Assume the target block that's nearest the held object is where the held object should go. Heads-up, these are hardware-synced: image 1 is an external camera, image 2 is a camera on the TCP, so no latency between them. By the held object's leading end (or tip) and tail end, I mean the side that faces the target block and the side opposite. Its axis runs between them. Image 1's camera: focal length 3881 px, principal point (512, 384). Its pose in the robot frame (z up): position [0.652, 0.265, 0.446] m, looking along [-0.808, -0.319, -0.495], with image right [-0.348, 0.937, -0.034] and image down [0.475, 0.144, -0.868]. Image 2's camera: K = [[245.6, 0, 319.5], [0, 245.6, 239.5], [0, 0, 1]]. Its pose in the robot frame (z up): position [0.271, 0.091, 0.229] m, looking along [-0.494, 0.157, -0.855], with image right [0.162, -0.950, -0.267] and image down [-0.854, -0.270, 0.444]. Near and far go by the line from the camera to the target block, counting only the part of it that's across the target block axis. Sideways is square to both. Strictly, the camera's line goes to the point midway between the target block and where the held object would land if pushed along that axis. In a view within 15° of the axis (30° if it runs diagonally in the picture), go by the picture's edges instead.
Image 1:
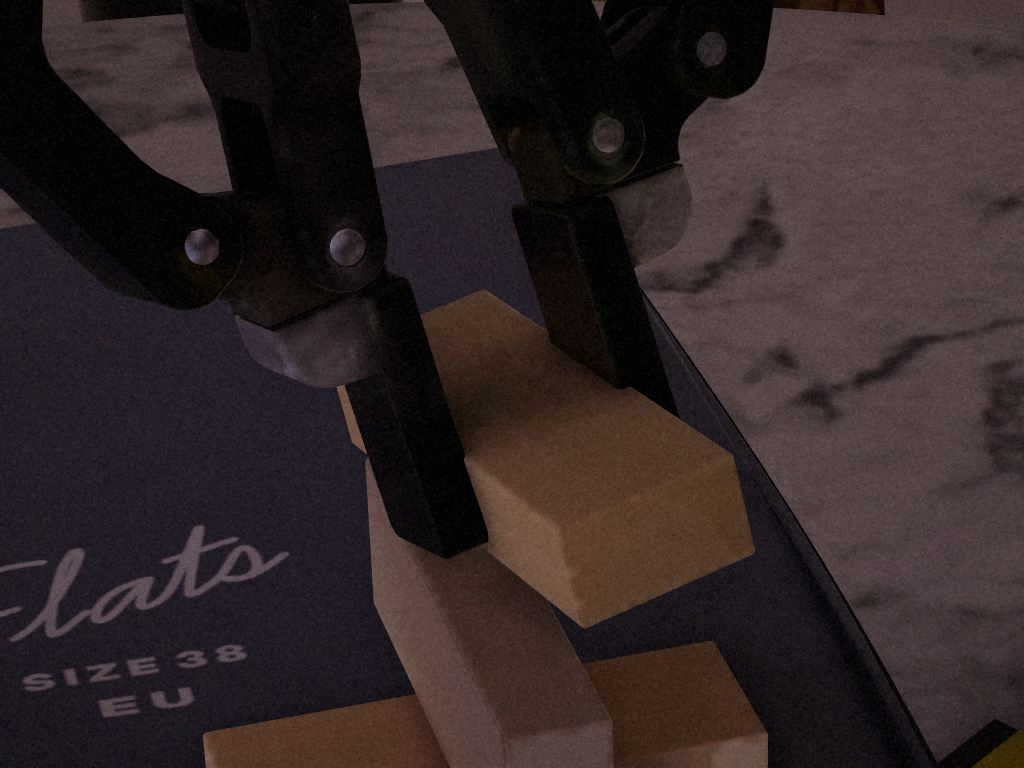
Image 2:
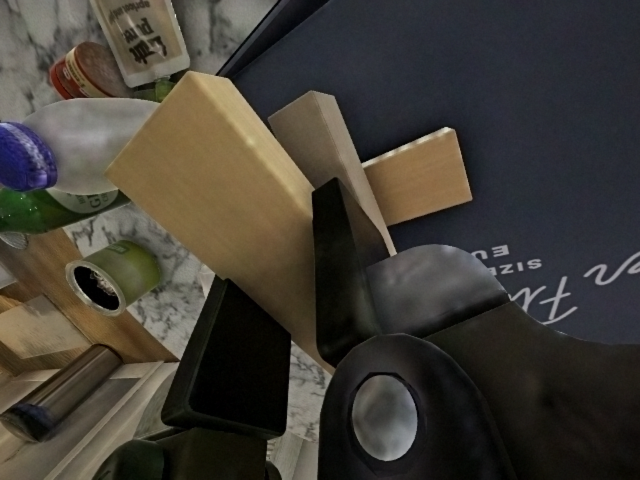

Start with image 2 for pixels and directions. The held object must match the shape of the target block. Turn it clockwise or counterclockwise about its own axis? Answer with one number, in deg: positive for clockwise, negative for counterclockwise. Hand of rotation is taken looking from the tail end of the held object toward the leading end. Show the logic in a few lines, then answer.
Across its leading end, its midline runs from (188, 120) to (376, 329)
Matched to the target block, that would run from (211, 100) to (357, 336)
So it's rolled about 10° counterclockwise
Answer: 10
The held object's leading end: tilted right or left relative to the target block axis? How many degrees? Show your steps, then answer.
Leading end at (301, 247)
10 mm back along its center line: (296, 269)
If it were straight, that would be at (287, 267)
The difference has a component of 8.7 px right
At about 4.36 px/mm, that's 8.7 / 4.36 = 2.0 mm
Its tail end leans asin(2.0 / 10) = 12° that way, so its leading end points left
Answer: Left, 12°
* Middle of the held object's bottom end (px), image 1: (543, 496)
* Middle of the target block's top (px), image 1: (481, 580)
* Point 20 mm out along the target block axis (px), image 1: (476, 454)
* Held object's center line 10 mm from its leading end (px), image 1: (526, 430)
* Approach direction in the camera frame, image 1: [0.03, 0.87, 0.49]
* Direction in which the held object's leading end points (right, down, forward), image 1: [0.23, 0.88, 0.42]
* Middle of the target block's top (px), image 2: (345, 230)
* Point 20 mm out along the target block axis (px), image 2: (330, 264)
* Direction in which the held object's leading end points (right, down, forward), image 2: [0.07, -0.49, 0.87]
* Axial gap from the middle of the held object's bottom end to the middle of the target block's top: 14.4 mm
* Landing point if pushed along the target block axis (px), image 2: (316, 225)
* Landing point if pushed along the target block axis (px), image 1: (546, 586)
